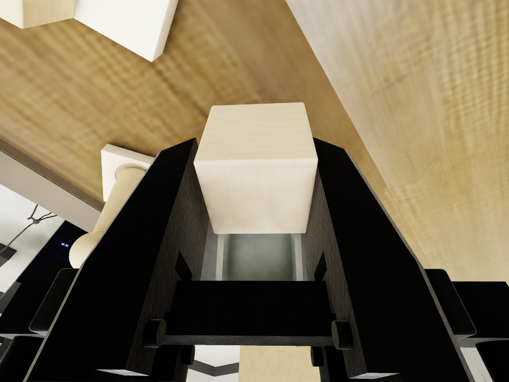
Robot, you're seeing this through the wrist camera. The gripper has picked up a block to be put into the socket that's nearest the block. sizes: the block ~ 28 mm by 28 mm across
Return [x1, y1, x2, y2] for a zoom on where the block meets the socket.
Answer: [130, 50, 390, 310]
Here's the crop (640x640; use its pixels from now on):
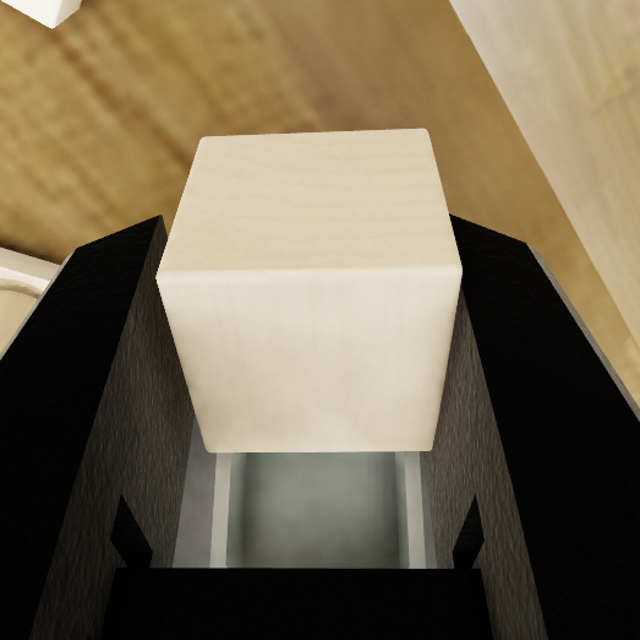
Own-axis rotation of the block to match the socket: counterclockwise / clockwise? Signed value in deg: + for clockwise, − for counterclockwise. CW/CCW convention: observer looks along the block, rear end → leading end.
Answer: 0.2
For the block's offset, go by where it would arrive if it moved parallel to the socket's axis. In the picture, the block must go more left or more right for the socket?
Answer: More left
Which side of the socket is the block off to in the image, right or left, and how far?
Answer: Right, 1.3 mm
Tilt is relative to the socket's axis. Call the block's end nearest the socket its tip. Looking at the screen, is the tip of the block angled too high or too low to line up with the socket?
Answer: Too low
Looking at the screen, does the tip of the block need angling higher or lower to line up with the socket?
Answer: Higher
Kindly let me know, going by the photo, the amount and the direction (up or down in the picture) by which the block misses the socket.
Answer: Up, 11.1 mm
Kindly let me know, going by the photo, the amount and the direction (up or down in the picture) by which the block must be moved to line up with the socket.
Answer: Down, 11.1 mm
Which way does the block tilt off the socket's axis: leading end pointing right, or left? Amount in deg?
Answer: 0.3° right
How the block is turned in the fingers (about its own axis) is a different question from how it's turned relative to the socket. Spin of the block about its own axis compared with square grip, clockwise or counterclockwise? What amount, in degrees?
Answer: 0.9° clockwise
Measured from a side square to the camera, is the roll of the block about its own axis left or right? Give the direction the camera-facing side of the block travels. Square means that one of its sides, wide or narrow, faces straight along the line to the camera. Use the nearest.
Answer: Left
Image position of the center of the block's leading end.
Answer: (320, 370)
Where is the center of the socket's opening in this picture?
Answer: (317, 476)
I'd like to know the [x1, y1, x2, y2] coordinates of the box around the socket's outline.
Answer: [225, 391, 409, 570]
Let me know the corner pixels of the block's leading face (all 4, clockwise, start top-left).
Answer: (231, 305), (412, 301), (434, 453), (205, 455)
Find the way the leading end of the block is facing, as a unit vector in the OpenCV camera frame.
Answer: [0.05, 0.71, 0.71]
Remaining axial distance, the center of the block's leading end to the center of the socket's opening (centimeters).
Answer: Can't tell exactly from nearly end-on: roughly 1.90 to 3.00 cm. A look from the side would help.
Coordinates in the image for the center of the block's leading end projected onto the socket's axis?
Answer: (310, 450)
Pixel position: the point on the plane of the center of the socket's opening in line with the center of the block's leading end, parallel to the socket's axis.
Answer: (324, 412)
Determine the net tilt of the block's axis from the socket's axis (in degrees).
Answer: 24.6
